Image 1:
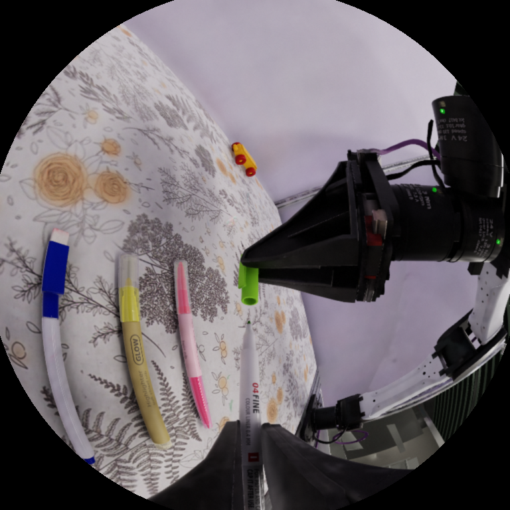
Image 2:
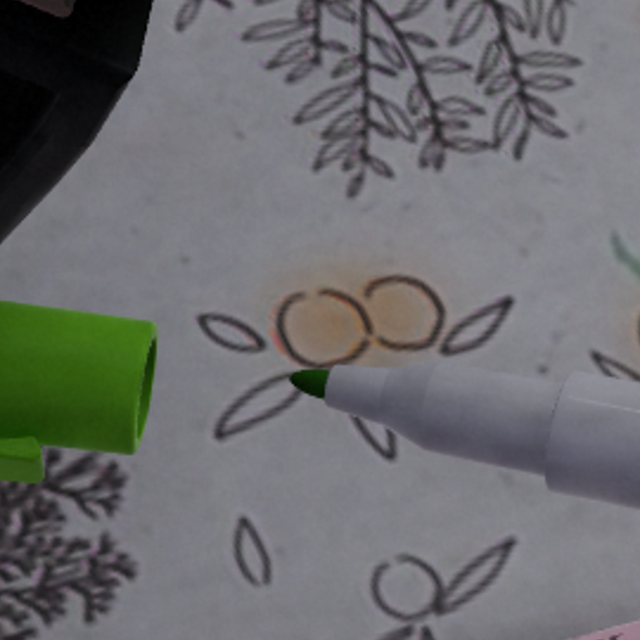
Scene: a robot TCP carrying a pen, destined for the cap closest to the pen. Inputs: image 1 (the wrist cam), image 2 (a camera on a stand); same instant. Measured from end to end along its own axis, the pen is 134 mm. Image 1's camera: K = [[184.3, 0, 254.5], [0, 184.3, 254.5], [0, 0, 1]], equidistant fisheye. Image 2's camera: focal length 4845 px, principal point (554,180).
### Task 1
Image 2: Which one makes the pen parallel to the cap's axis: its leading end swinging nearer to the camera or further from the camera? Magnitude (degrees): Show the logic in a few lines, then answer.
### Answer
If it were straight, the pen would be seen about 87° from end-on
It's seen about 75° from end-on
Its rear end leans 87 - 75 = 12° nearer to the camera, so its leading end points further from the camera
Answer: 12° nearer

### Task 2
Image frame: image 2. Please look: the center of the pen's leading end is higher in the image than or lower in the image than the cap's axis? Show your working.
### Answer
Leading end at (289,377), cap at (145,388)
Gap along the axis ≈ 11.4 mm
Pushed straight in, it lands at (154,359)
Its miss has a component of 30.1 px toward the top of the picture
Scale that way ≈ 12.11 px/mm
Offset = 30.1 / 12.11 = 2.5 mm
Answer: higher

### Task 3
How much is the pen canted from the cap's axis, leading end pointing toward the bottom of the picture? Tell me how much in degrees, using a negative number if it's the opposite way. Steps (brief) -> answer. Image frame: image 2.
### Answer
Leading end at (289,377)
20 mm back along its center line: (519,423)
If it were straight, that would be at (528,409)
The difference has a component of 15.1 px toward the bottom of the picture
At about 12.1 px/mm, that's 15.1 / 12.1 = 1.2 mm
Its rear end leans asin(1.2 / 20) = 3° that way, so its leading end points toward the top of the picture
Answer: -3

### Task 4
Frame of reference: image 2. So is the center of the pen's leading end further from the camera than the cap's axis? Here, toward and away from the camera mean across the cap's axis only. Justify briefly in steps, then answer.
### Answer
Image 2: leading end at (289,377), cap at (145,388)
Image 1: leading end at (249,320), cap at (249,301)
Let g be the gap along the axis, d the offset away from image 2's camera, and s the offset downward in image 2
s ≈ -2.5 mm
In image 2 it looks 11.8 mm out along the axis: 1.0 g + 0.09 d = 11.8
In image 1 it looks 0.1 mm across the axis (right is positive): -0.41 d - 0.91 s = 0.1
Solving: g = 11.3 mm, d = 5.3 mm
Answer: yes
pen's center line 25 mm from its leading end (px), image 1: (249,354)
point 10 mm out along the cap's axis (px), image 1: (249,314)
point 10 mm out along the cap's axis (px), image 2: (265,404)
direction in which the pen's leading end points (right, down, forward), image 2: [-0.96, -0.18, 0.22]
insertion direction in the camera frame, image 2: [-0.99, -0.13, 0.01]
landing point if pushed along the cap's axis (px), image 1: (249,305)

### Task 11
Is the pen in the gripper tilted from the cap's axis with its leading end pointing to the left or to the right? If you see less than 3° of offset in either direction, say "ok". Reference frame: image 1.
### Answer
ok

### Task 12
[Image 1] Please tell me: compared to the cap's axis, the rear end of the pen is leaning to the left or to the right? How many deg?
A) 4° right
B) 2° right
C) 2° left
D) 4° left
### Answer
B
